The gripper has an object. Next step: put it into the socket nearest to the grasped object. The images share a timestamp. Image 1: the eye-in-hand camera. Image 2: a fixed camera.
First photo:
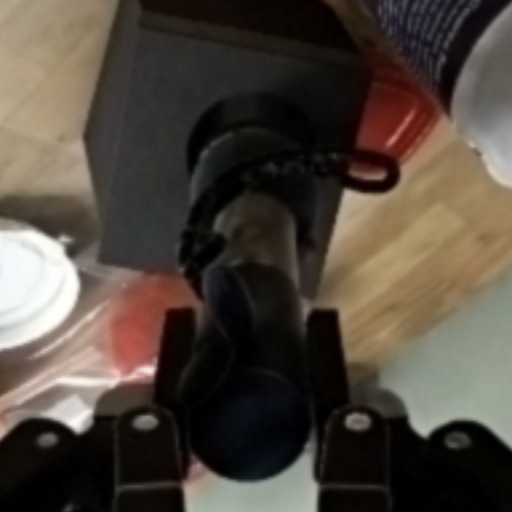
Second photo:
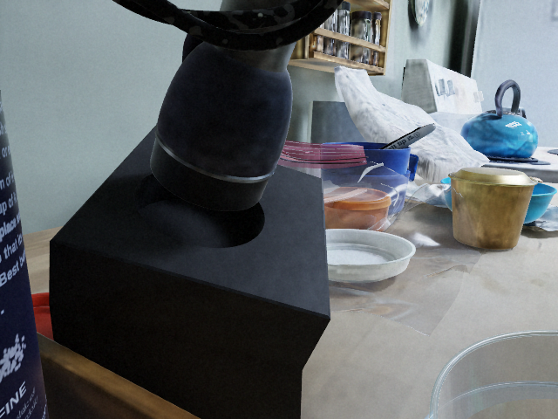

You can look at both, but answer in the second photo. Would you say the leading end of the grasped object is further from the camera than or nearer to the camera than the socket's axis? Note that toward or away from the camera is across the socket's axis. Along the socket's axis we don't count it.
Further
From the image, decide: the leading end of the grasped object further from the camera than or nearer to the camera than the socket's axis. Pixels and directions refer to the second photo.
Further
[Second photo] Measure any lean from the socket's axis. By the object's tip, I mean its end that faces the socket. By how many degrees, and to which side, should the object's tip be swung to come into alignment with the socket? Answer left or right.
4 degrees, right
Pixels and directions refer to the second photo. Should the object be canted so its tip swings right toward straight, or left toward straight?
Right
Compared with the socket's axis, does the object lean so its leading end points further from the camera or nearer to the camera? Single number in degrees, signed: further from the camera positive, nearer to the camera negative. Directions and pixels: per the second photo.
0
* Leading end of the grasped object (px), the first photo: x=256, y=175
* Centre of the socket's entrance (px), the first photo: x=254, y=157
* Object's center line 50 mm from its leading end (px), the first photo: x=255, y=235
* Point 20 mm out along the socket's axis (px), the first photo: x=257, y=177
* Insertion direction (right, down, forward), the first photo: [-0.04, -0.29, 0.96]
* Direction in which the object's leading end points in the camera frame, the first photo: [0.03, -0.29, 0.96]
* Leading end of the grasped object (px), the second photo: x=207, y=177
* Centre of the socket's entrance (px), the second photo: x=202, y=204
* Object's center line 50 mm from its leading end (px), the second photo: x=252, y=43
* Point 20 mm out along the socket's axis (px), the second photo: x=213, y=158
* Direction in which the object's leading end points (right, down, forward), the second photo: [-0.36, 0.79, 0.50]
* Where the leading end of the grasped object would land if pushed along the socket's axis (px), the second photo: x=202, y=199
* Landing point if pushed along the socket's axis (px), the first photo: x=254, y=165
